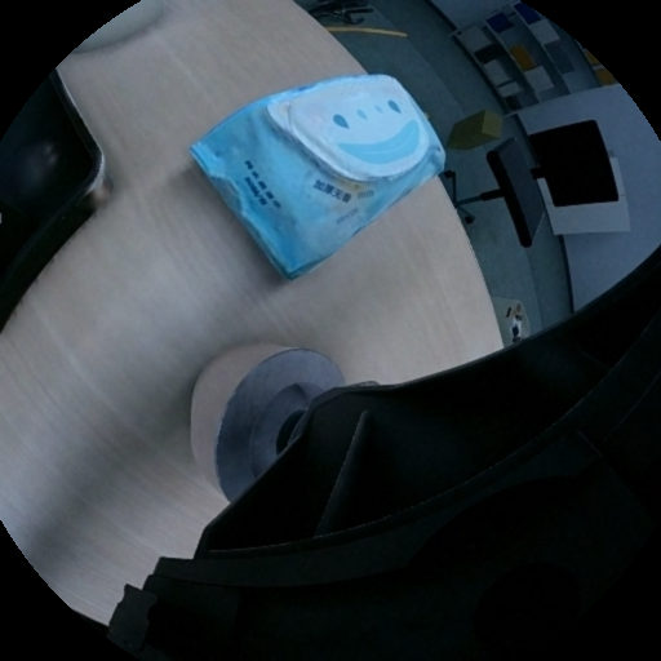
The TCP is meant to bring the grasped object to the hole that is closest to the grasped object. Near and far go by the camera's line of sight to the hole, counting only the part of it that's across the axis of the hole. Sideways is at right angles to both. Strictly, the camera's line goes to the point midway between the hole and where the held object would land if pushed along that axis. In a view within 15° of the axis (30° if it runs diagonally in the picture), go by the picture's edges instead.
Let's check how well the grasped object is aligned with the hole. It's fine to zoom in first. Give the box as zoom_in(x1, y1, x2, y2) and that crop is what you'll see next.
zoom_in(100, 300, 350, 550)
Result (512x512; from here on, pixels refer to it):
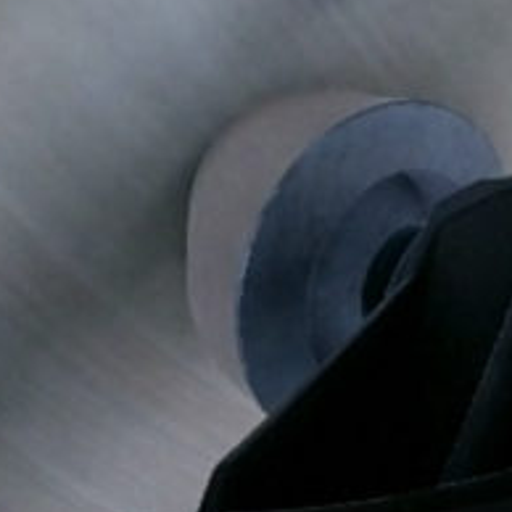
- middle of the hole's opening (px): (407,287)
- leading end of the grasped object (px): (409,284)
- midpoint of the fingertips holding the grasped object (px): (471,204)
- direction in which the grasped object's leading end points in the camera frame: [-0.82, -0.08, 0.57]
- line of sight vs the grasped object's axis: 54°
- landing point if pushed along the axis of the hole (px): (396,279)
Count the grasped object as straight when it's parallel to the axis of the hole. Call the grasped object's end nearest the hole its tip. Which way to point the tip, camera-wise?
Away from the camera.
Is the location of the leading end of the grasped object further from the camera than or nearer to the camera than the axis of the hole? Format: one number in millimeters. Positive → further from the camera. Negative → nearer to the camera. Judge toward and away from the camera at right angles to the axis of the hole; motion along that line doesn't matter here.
-5.3
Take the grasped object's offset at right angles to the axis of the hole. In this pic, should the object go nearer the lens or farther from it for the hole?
Farther
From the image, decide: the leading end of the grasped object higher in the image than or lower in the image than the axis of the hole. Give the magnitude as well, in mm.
0.9 mm higher
